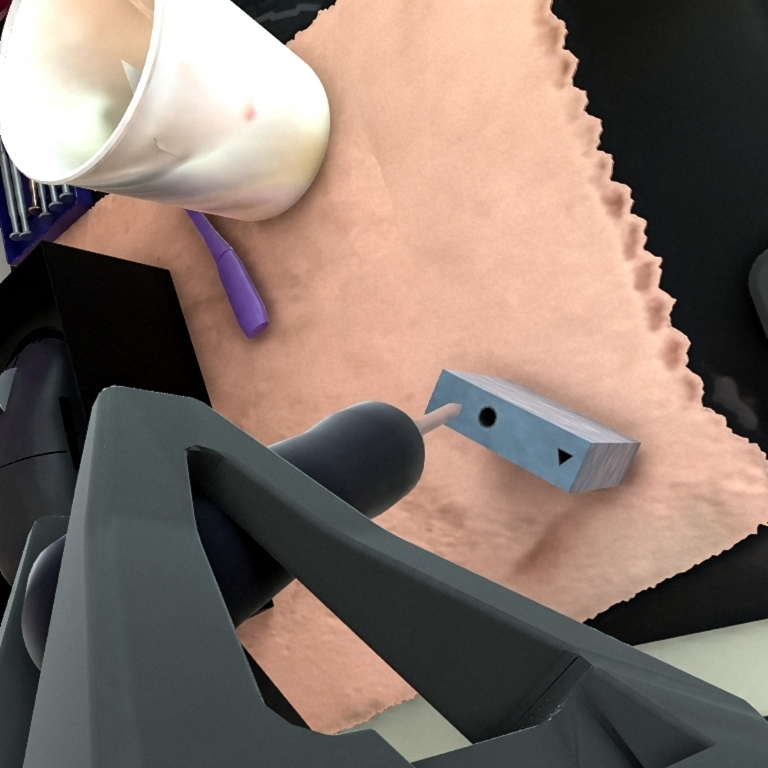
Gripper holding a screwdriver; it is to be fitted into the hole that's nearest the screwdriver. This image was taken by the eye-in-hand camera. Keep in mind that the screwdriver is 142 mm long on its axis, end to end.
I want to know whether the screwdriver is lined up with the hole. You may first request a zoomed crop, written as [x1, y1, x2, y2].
[370, 330, 540, 500]
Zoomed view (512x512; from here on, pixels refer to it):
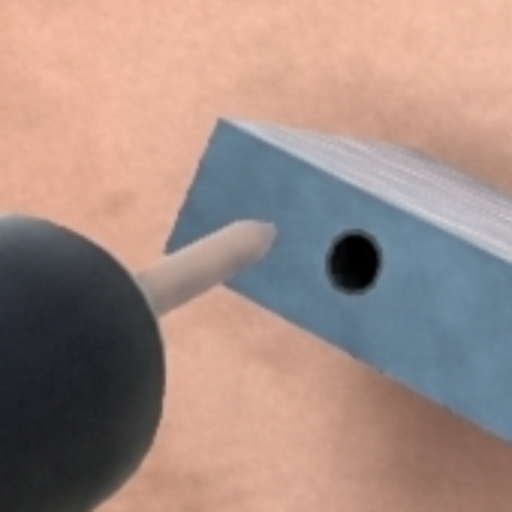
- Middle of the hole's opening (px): (354, 262)
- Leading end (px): (270, 229)
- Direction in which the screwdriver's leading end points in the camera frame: [0.38, -0.14, 0.92]
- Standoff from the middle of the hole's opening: 13.5 mm
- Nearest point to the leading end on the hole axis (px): (286, 258)
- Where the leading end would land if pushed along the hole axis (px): (338, 234)
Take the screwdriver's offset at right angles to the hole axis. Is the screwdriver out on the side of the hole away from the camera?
Yes
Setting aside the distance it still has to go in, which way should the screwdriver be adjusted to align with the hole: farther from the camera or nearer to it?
Nearer
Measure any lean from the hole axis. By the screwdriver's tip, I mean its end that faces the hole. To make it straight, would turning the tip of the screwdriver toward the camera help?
Yes
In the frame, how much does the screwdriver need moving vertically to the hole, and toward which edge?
2.5 mm, toward the bottom edge
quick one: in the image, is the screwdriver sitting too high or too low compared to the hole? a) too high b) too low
a
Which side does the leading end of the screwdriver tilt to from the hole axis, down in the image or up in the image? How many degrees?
Up, 11°
